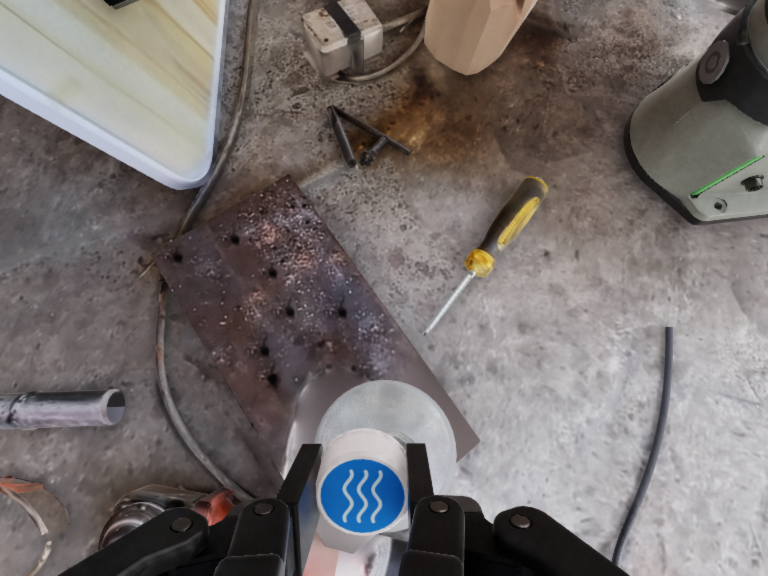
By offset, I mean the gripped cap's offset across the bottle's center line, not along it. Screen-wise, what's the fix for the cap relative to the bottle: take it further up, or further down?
Take it further down on the screen.
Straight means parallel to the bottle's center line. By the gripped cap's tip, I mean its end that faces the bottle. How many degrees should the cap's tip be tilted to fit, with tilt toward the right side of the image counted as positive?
-2°
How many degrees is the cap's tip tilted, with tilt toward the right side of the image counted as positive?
2°
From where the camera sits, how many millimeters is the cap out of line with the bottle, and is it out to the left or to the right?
9.2 mm, to the left
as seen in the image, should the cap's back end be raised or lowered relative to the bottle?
it should be raised.
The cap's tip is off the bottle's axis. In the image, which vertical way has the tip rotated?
Up
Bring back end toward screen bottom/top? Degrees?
Toward screen top, 27°
